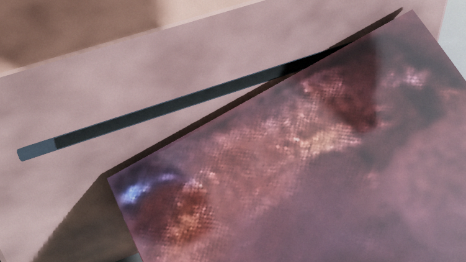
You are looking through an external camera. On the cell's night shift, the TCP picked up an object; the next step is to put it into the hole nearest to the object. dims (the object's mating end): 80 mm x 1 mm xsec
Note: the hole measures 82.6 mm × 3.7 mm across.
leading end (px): [262, 92]
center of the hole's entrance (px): [236, 85]
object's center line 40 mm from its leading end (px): [344, 232]
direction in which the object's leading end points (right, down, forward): [-0.41, -0.65, 0.64]
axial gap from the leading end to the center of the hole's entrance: 2 mm
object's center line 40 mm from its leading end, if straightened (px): [344, 233]
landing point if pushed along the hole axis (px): [258, 85]
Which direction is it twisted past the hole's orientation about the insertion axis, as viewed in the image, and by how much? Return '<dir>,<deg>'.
counterclockwise,17
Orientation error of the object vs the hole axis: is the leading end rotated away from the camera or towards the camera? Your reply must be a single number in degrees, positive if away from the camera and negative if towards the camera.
0
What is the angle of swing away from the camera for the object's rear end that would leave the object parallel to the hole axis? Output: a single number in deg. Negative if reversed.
0
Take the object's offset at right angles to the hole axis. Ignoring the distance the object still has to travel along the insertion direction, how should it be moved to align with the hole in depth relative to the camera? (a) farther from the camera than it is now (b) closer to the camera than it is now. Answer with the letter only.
b
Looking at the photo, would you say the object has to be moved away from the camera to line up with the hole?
No
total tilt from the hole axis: 0°
